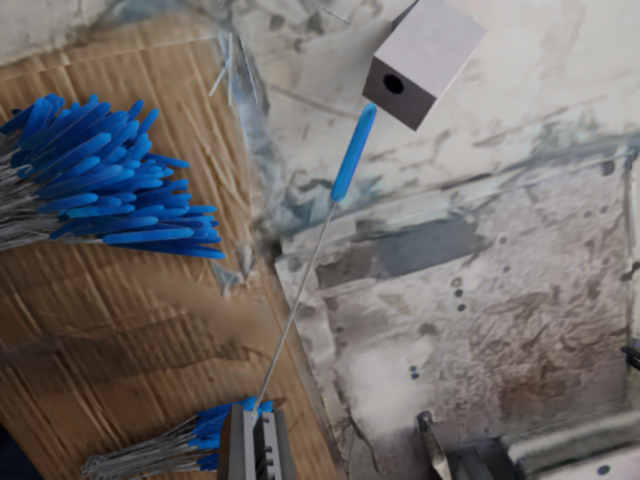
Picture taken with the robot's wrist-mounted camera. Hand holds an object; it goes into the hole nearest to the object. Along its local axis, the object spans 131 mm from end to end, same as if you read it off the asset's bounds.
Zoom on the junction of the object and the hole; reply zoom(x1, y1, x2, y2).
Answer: zoom(330, 60, 440, 170)
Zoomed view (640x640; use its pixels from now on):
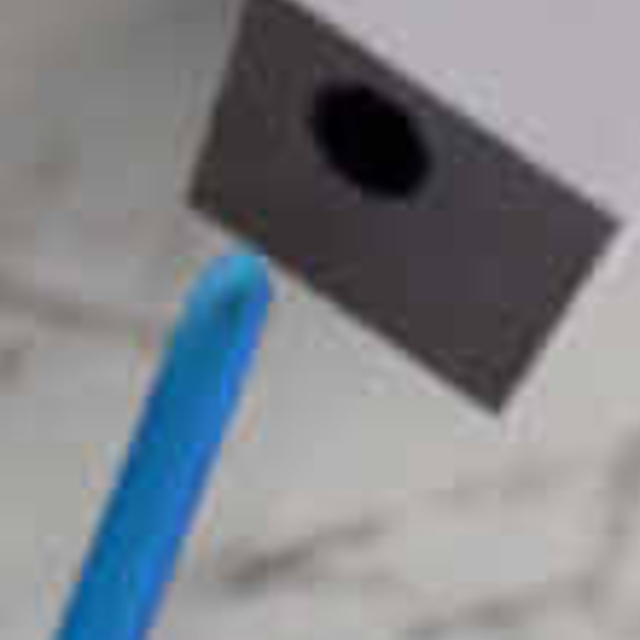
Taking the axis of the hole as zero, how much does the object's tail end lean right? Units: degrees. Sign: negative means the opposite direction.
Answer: 15.7
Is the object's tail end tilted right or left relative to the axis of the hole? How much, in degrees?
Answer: 15.7° right
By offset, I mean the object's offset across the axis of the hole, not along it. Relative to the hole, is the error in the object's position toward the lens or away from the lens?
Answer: Away from the lens
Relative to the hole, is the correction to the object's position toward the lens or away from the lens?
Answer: Toward the lens
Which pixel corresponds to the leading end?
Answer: (246, 261)
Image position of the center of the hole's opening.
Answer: (369, 141)
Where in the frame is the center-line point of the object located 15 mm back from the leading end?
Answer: (175, 443)
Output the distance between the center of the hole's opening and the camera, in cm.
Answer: 16.9 cm
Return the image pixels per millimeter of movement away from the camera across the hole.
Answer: 9.4
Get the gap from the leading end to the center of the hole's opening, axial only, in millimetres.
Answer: 12
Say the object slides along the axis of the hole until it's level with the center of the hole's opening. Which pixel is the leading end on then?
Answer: (339, 144)
